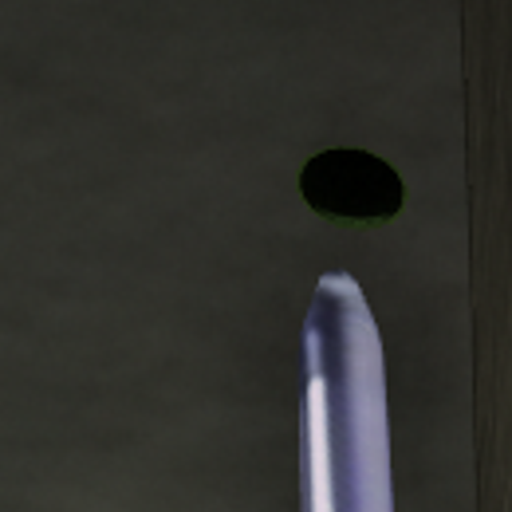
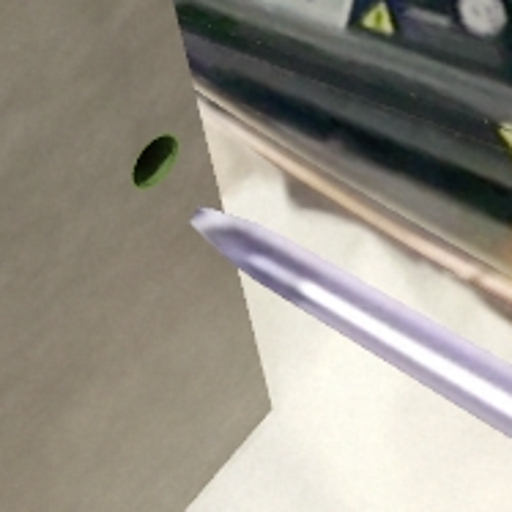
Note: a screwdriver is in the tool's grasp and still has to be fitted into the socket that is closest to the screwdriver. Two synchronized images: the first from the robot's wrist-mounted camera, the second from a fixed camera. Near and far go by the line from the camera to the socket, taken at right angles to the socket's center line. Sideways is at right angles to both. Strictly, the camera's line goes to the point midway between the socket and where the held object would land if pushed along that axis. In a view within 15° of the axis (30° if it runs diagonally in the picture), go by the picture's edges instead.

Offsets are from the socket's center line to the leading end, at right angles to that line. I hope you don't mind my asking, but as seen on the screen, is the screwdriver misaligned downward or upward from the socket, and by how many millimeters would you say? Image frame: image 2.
Downward, 1.6 mm
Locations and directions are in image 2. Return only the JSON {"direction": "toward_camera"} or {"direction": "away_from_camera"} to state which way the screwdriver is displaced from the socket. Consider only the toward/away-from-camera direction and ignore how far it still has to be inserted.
{"direction": "away_from_camera"}
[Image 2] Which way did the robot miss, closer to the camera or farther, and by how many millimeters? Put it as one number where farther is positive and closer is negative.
+4.3 mm
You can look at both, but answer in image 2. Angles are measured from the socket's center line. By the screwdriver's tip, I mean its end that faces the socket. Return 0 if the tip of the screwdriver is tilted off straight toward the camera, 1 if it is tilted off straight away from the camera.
0
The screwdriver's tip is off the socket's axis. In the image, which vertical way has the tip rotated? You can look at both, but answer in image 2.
Down
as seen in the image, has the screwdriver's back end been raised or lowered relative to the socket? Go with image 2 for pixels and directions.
it's been raised.
